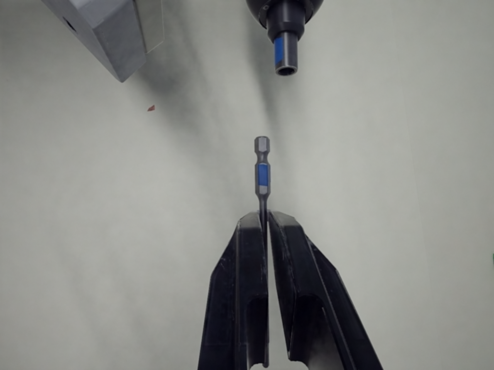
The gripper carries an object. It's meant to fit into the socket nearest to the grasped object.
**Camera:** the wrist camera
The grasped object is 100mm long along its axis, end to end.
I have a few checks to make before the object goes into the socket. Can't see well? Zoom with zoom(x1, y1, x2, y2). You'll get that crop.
zoom(180, 40, 340, 200)
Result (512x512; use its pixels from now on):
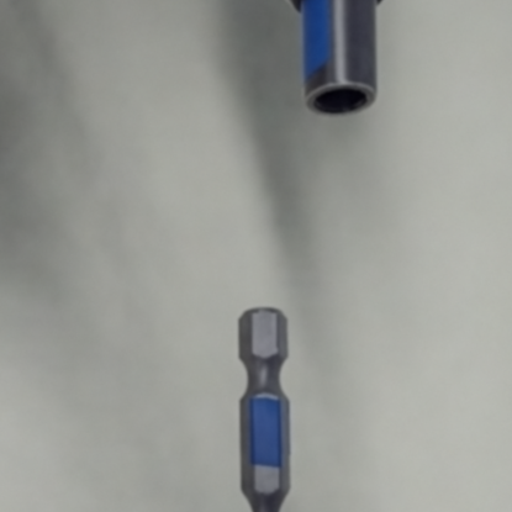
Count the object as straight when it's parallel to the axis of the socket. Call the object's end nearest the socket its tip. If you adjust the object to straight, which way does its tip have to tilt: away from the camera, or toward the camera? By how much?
Toward the camera, 4 degrees
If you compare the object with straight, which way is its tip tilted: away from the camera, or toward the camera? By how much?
Away from the camera, 4 degrees
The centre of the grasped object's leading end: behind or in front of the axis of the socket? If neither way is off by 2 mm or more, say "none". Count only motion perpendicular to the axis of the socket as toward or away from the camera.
none
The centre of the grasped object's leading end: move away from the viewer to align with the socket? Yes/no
no
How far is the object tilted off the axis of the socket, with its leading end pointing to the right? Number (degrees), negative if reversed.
0
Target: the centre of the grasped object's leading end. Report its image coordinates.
(262, 311)
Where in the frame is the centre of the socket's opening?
(340, 101)
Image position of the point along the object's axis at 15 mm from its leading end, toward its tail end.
(264, 415)
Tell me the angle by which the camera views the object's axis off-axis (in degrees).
76°
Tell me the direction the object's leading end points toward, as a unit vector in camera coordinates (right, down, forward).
[-0.01, -1.00, 0.06]
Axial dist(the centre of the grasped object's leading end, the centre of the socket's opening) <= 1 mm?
no
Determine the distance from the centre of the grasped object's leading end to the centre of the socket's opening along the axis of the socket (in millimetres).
28.5 mm
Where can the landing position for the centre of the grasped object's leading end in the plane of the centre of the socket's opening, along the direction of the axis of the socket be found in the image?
(259, 109)
